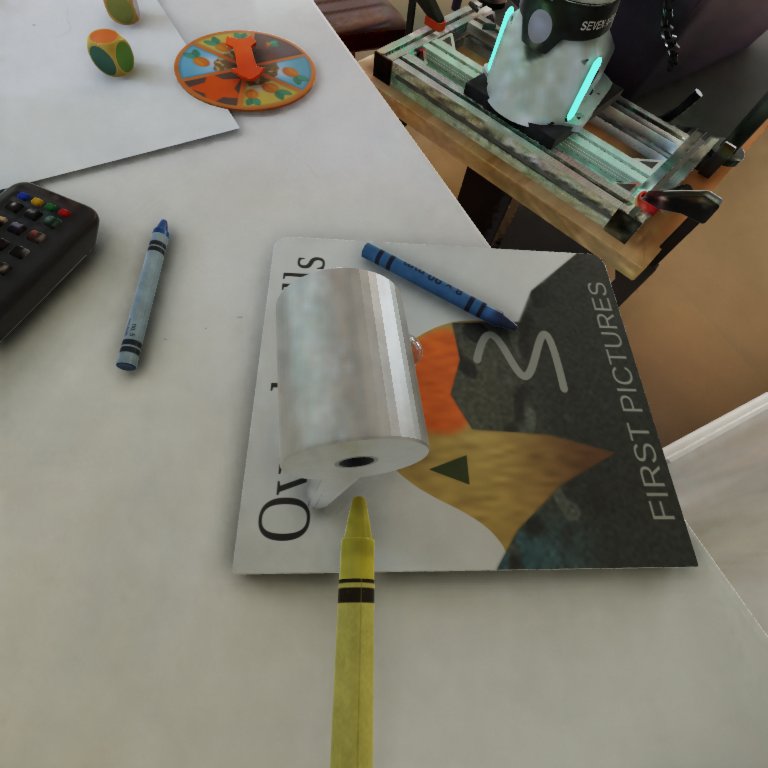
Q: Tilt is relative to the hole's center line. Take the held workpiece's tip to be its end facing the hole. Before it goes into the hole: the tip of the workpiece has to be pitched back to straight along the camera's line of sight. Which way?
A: Toward the lens
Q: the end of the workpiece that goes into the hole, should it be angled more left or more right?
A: left
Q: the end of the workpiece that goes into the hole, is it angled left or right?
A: right
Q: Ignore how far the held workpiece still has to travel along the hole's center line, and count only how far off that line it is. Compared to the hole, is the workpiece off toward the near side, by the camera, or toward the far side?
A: Toward the far side, 4.3 mm.
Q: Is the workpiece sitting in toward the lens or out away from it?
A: out
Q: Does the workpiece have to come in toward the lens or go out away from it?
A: in
